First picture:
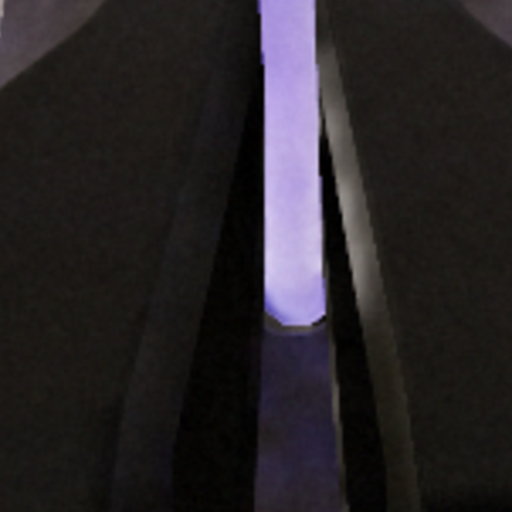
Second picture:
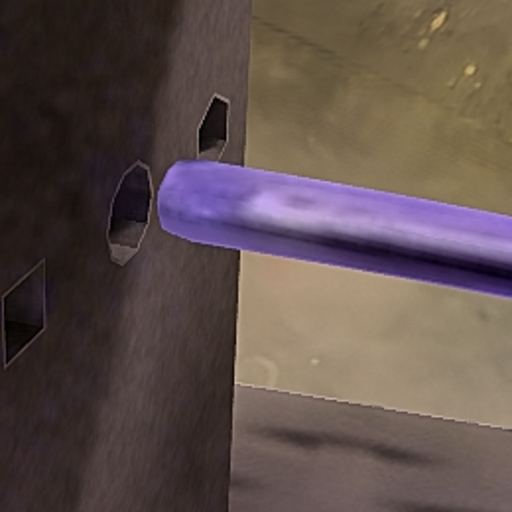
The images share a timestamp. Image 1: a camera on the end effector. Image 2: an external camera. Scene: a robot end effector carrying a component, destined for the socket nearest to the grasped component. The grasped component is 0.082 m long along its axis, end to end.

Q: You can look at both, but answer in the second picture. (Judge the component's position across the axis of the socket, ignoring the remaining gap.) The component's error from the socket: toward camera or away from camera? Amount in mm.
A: Toward camera, 1.7 mm.

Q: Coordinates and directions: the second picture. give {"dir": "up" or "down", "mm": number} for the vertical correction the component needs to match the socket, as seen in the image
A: {"dir": "down", "mm": 2.1}

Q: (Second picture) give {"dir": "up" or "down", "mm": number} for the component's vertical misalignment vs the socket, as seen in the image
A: {"dir": "up", "mm": 2.1}

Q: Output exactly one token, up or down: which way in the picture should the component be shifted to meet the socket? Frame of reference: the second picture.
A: down
